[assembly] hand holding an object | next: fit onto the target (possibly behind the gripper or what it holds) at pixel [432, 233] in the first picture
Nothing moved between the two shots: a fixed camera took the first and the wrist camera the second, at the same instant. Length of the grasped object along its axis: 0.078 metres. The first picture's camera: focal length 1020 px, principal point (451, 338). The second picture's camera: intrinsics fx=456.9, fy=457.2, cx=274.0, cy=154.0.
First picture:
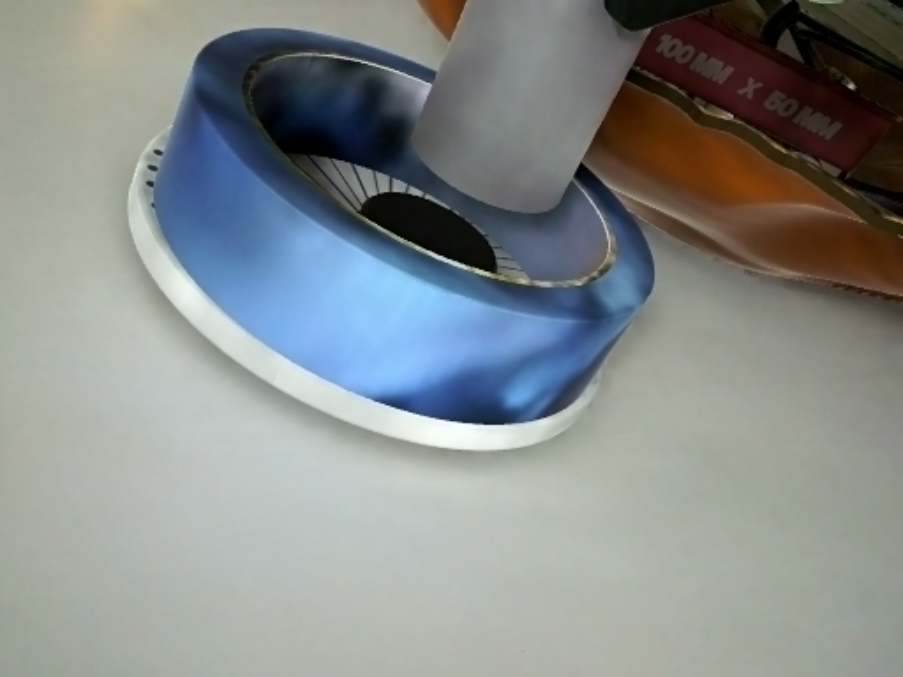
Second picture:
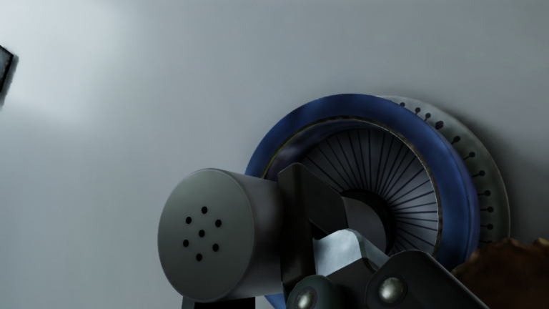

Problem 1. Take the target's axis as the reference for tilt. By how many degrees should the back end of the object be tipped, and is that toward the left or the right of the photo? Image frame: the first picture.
3°, toward the right.

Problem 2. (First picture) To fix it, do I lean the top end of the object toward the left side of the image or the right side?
Right side

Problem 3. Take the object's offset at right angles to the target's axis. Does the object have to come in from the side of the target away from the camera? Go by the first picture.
Yes

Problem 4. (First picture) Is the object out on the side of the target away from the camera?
Yes

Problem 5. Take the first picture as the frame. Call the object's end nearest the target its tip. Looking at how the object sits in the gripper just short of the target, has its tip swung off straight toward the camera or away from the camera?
Its tip has swung 4° away from the camera.

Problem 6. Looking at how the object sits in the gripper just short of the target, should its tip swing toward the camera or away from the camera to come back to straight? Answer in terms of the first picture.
Its tip should swing 4° toward the camera.

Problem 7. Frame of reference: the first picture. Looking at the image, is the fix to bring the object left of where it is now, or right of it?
The fix is to bring it left.
